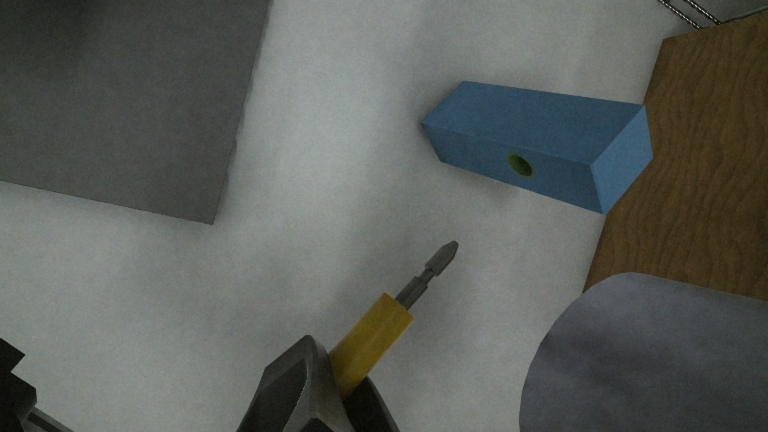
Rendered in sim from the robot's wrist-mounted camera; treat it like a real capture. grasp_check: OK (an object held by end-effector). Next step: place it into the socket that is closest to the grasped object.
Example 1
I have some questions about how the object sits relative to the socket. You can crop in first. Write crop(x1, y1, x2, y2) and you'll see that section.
crop(340, 110, 550, 320)
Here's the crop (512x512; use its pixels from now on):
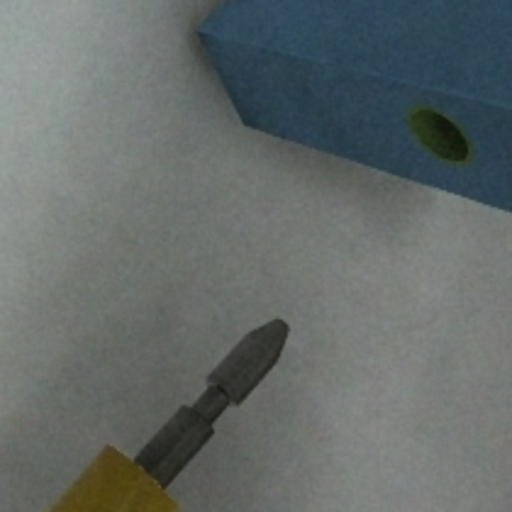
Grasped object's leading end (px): (283, 323)
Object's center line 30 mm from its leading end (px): (142, 481)
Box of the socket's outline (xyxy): [412, 110, 467, 161]
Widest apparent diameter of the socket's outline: 68 px
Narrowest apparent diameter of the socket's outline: 34 px
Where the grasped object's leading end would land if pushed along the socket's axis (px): (445, 149)

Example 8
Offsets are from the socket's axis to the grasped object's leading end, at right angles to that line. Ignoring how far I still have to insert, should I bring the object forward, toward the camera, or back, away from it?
I should bring it forward.

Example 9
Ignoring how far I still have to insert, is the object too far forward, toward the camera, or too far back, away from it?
It's too far back.

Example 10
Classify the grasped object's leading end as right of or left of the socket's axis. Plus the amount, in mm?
Right, 2.0 mm

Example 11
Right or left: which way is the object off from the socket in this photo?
It's off to the right.

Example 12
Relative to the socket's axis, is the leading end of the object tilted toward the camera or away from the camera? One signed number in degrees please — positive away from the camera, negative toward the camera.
-3

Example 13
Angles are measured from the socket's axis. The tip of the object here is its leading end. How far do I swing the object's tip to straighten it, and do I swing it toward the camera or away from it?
3°, away from the camera
